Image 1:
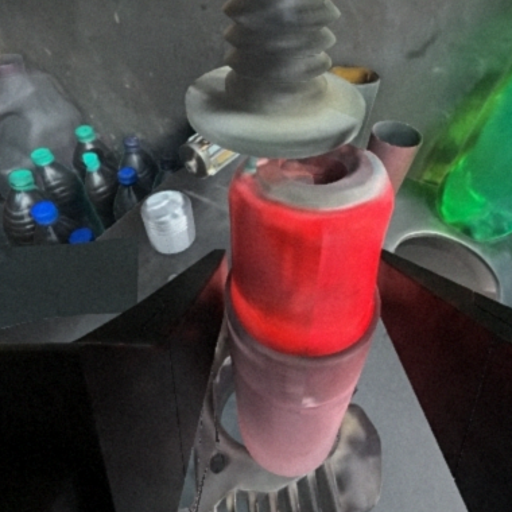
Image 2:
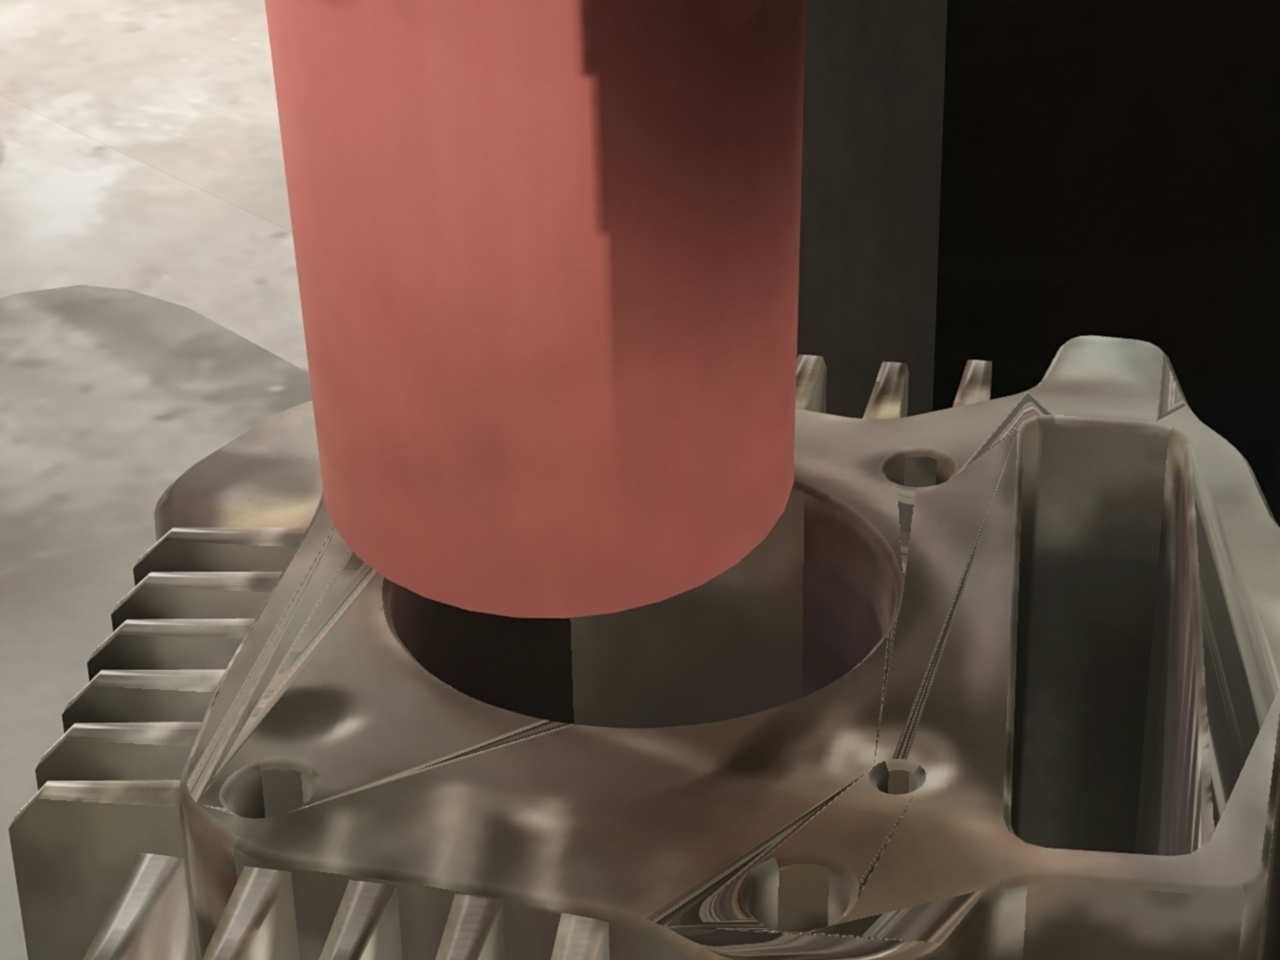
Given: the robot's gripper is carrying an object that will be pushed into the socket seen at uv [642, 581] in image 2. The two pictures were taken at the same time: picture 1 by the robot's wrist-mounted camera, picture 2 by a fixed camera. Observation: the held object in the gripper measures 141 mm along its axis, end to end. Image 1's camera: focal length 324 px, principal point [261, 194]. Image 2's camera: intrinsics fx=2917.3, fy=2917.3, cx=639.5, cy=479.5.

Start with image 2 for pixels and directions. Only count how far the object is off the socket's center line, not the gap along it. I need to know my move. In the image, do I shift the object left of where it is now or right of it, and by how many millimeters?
Right of it, 8 mm
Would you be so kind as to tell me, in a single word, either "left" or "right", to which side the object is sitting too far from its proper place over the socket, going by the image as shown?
left
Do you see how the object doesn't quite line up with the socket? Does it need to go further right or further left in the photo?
It needs to go further right.
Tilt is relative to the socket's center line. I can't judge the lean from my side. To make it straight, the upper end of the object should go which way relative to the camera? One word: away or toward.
away
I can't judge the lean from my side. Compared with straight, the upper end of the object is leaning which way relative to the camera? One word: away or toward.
toward
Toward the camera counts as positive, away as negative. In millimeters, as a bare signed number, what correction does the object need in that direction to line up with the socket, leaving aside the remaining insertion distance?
15
